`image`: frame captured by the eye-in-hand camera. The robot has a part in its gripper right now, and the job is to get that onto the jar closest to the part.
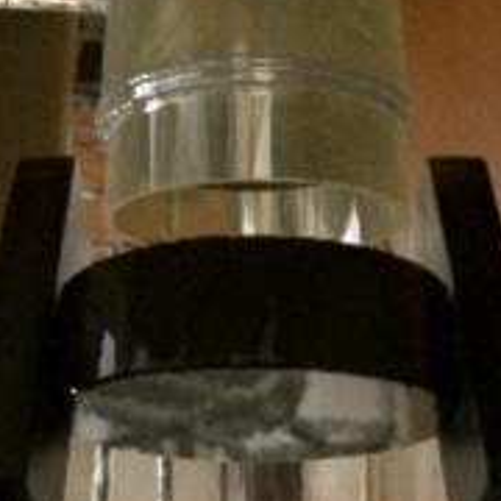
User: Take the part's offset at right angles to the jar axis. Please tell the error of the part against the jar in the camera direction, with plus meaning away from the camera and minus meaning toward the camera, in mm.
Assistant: -10 mm

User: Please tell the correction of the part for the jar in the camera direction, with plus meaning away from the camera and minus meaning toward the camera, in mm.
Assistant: +10 mm

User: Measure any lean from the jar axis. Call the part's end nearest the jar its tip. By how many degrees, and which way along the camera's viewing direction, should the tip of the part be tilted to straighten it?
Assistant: 8° toward the camera
